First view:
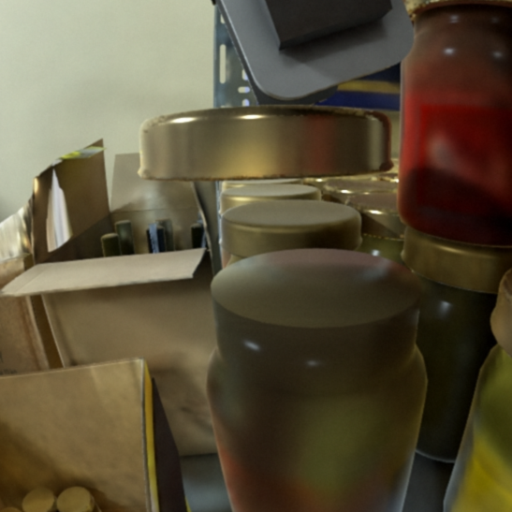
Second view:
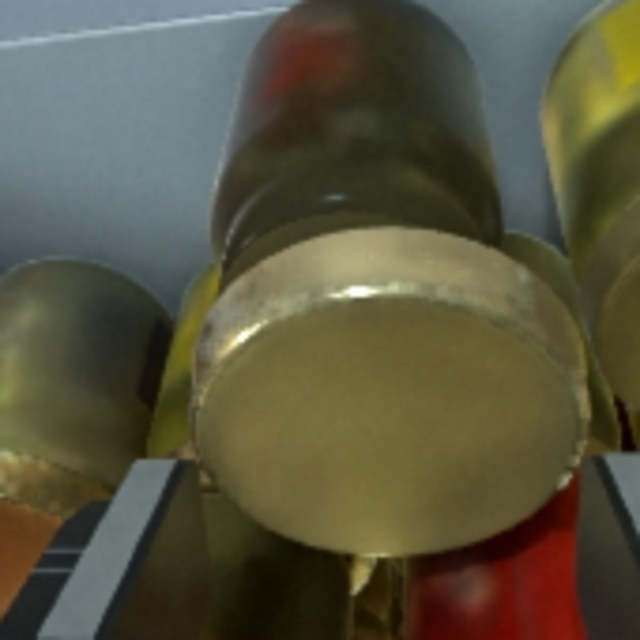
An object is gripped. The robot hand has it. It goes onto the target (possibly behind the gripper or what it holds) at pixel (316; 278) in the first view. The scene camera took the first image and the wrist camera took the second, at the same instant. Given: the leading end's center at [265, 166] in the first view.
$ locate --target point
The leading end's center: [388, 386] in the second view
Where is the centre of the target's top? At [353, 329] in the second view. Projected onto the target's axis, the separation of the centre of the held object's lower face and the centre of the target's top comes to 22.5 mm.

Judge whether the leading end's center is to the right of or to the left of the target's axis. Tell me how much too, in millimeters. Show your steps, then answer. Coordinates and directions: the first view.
Leading end at [265, 166], target at [316, 278]
Gap along the axis ≈ 22.5 mm
Pushed straight on, it lands at [268, 271]
Its miss has a component of 46.9 px to the left
Scale that way ≈ 4.73 px/mm
Offset = 46.9 / 4.73 = 9.9 mm
=> Left, 9.9 mm

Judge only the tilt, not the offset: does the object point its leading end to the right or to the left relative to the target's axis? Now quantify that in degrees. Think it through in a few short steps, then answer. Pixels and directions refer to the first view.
Leading end at [265, 166]
10 mm back along its center line: [265, 117]
If it were straight, that would be at [265, 117]
The difference has a component of 0.1 px to the left
At about 5.0 px/mm, that's 0.1 / 5.0 = 0.0 mm
Its rear end leans asin(0.0 / 10) = 0° that way
=> 0 degrees

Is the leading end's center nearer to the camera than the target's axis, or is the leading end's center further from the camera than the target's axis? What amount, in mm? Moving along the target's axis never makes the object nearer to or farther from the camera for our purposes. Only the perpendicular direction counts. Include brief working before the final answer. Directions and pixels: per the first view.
The first view: leading end at [265, 166], target at [316, 278]
The second view: leading end at [388, 386], target at [353, 329]
Let g be the gap along the axis, d the offset away from the first view's camera, and s the offset to the right in the first view
s ≈ -9.9 mm
In the first view it looks 22.6 mm out along the axis: 0.94 g + 0.35 d + 0.02 s = 22.6
In the second view it looks 4.9 mm across the axis (right is positive): 1.0 d + 0.01 s = 4.9
Solving: g = 22.4 mm, d = 5.0 mm
=> Further, 5.0 mm
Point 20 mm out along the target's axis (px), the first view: [316, 180]
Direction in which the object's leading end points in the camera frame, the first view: [-0.01, 0.94, 0.35]
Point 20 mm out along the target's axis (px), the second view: [350, 422]
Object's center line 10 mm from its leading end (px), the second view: [389, 442]
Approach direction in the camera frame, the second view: [0.00, -0.72, 0.69]
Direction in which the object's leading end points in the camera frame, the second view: [-0.01, -0.72, 0.70]
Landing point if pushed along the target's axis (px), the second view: [388, 279]

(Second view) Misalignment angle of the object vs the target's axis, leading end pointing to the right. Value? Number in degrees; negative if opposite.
0
